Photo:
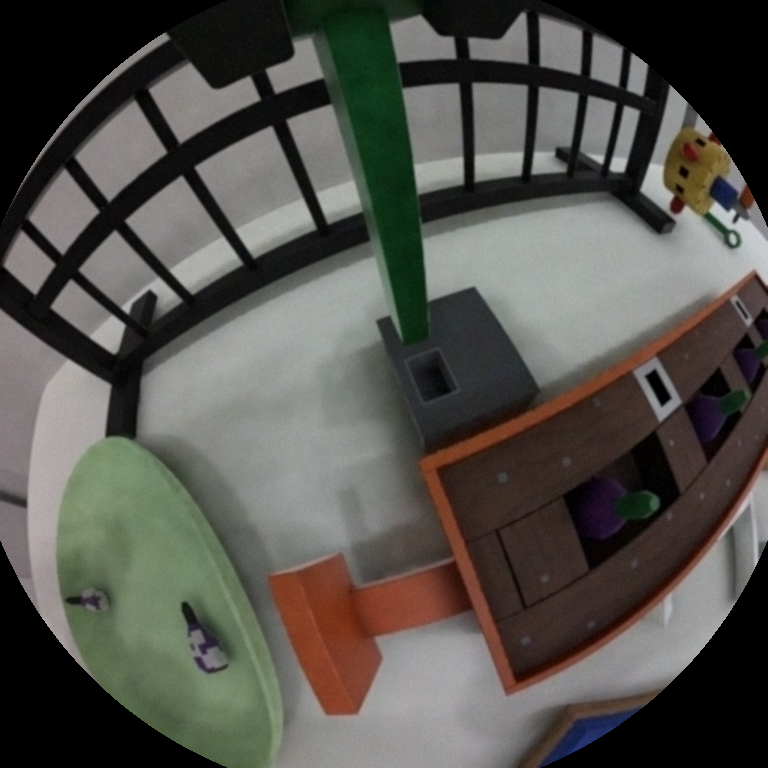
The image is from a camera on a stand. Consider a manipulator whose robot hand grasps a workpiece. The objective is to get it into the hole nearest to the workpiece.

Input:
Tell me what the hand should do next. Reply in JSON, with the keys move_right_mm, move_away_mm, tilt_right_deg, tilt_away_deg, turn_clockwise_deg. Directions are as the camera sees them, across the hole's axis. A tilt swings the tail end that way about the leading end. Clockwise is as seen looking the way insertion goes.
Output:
{"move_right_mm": 4.0, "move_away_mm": -0.4, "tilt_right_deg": 0, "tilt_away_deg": -1, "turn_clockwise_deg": 0}
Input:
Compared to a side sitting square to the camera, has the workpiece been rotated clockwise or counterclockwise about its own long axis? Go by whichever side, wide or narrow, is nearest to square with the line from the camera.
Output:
Counterclockwise
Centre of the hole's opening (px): (431, 375)
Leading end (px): (411, 336)
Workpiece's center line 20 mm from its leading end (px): (400, 273)
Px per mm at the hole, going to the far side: 3.1
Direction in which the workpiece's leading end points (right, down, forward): [0.17, 0.42, 0.89]
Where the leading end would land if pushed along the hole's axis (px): (417, 375)
